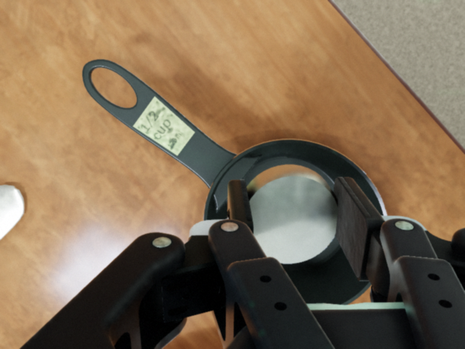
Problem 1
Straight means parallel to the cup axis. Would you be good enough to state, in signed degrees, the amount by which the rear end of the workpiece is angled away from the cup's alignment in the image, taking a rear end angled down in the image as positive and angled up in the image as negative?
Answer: +11°
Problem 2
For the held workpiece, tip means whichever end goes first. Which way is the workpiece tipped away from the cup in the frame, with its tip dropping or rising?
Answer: rising
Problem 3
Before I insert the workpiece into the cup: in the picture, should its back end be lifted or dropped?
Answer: Lifted
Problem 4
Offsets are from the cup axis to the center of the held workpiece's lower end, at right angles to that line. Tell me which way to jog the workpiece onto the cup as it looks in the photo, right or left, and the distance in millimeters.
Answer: Right, 7.1 millimeters
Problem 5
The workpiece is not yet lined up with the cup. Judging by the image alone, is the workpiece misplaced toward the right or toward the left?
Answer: Toward the left
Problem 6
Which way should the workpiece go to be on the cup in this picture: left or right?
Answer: right
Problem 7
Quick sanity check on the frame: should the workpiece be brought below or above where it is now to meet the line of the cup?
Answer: Below
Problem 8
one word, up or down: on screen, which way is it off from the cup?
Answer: up
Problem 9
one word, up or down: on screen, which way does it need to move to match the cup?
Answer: down
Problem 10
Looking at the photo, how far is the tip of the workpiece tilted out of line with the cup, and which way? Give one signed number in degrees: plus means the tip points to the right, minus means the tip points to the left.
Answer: -5°
